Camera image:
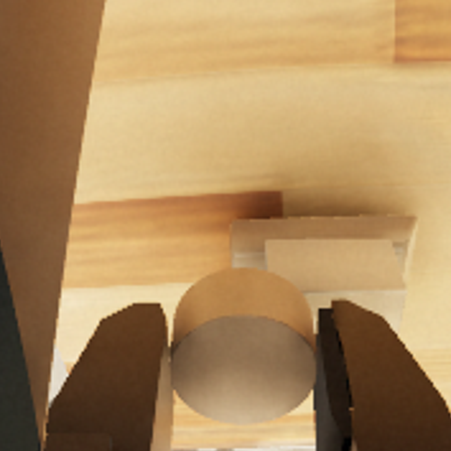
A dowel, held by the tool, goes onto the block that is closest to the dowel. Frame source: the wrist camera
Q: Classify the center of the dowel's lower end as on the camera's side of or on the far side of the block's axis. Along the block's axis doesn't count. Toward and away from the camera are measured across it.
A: Camera's side
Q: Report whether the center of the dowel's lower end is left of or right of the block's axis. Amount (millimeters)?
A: Left, 18.2 mm
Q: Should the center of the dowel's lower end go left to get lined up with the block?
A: No
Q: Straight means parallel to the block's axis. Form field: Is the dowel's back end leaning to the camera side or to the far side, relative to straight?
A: The back end leans 10° to the camera side.
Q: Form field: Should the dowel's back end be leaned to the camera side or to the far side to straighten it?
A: The back end should be leaned 10° to the far side.
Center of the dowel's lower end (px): (243, 323)
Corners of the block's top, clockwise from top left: (265, 291), (409, 290), (390, 378), (264, 379)
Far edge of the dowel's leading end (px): (248, 374)
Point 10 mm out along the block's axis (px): (336, 374)
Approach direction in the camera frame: [0.05, -0.75, 0.66]
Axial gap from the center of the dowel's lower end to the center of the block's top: 9.3 mm
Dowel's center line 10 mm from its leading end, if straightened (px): (242, 364)
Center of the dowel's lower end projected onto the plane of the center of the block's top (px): (243, 288)
